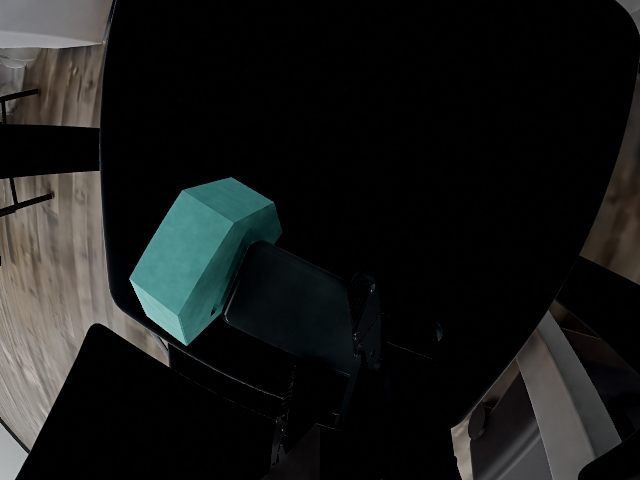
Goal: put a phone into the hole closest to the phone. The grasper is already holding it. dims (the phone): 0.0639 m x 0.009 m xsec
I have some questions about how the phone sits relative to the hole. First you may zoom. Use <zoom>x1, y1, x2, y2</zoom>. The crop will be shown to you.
<zoom>150, 140, 400, 390</zoom>
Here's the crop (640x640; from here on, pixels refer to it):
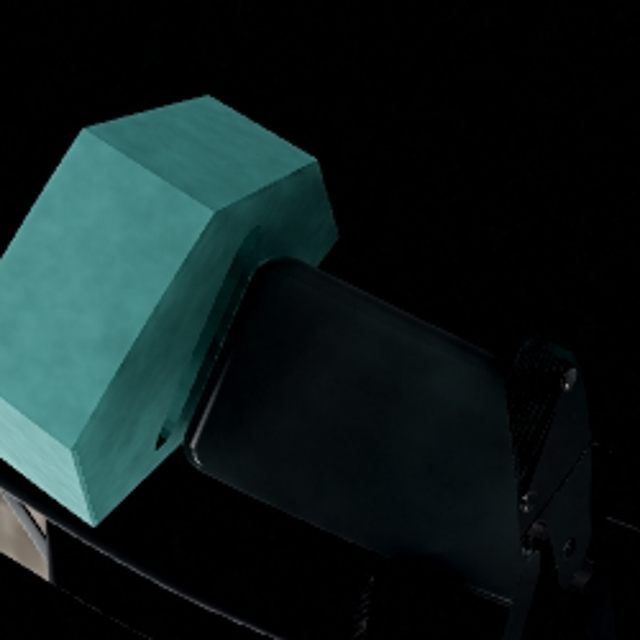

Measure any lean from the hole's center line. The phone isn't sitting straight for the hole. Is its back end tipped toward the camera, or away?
Away

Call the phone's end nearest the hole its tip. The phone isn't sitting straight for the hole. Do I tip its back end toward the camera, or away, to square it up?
Toward

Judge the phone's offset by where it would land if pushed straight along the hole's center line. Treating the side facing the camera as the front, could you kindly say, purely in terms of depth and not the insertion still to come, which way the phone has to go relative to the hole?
Toward the front

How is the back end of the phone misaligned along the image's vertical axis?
Tilted up

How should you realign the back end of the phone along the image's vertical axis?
Tilt it down
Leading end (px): (216, 358)
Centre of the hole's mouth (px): (202, 347)
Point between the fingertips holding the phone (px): (487, 462)
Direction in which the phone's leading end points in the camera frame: [-0.89, -0.44, -0.09]
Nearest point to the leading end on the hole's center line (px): (211, 353)
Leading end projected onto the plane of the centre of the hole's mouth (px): (207, 353)
